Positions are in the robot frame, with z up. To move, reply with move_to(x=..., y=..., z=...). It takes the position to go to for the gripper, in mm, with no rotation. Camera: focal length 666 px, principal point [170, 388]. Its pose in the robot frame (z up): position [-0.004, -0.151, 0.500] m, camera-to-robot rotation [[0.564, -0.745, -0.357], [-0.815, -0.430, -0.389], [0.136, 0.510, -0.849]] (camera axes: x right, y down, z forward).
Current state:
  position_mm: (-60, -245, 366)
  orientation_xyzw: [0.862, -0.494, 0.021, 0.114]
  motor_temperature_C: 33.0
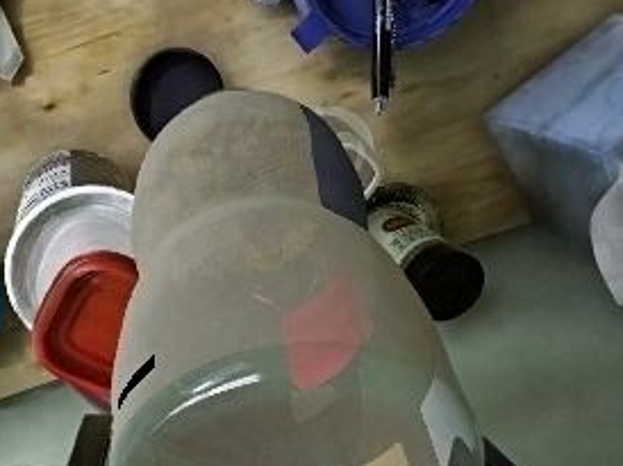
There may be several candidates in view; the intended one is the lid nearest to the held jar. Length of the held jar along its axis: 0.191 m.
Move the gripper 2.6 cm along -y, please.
move_to(x=-60, y=-271, z=366)
